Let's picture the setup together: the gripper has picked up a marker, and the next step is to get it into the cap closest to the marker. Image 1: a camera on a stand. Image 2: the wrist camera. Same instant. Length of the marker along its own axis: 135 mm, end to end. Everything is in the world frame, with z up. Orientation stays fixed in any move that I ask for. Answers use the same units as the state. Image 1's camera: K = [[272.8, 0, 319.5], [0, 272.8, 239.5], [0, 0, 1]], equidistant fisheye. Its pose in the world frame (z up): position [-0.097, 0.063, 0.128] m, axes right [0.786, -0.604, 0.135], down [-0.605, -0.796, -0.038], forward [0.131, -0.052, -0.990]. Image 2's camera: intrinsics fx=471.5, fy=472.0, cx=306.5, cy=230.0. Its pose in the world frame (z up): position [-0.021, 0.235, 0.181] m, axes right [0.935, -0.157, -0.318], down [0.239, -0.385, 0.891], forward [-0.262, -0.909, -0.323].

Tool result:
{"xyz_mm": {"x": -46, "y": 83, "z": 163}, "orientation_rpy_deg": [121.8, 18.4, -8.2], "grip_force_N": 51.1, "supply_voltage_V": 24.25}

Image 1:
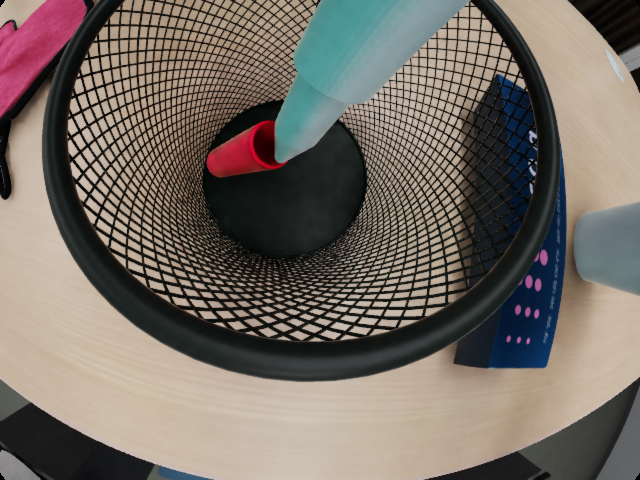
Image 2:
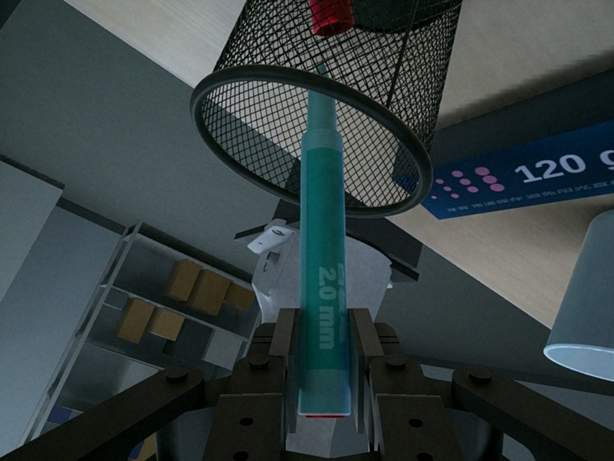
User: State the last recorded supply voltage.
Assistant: 24.25 V
